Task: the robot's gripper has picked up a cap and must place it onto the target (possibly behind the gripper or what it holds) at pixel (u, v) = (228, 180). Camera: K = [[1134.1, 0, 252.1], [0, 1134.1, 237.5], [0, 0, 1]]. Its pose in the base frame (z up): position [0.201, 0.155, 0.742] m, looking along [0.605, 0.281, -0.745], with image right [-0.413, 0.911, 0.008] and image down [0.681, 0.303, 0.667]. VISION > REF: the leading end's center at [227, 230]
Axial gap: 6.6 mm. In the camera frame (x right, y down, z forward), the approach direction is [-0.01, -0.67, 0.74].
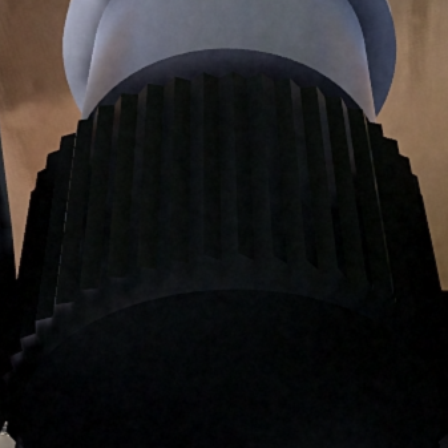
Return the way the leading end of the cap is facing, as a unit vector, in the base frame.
[-0.03, -0.04, -1.00]
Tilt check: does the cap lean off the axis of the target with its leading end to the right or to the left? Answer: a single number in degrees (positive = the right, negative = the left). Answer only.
-1
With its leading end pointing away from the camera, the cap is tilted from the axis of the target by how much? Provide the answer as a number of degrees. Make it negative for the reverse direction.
-3
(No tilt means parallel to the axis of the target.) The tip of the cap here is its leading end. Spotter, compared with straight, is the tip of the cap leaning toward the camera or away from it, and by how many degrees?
Toward the camera, 3°
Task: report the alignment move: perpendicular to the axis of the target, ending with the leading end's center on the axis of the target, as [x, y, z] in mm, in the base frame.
[0.1, 0.1, 0.0]
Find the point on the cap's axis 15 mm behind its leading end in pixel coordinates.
[230, 379]
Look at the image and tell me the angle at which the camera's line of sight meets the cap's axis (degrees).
44°
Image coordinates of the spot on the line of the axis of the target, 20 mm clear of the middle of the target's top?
[226, 356]
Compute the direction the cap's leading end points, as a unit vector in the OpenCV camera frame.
[-0.03, -0.70, 0.71]
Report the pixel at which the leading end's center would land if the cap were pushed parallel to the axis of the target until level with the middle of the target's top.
[227, 178]
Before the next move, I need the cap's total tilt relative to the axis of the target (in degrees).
3°
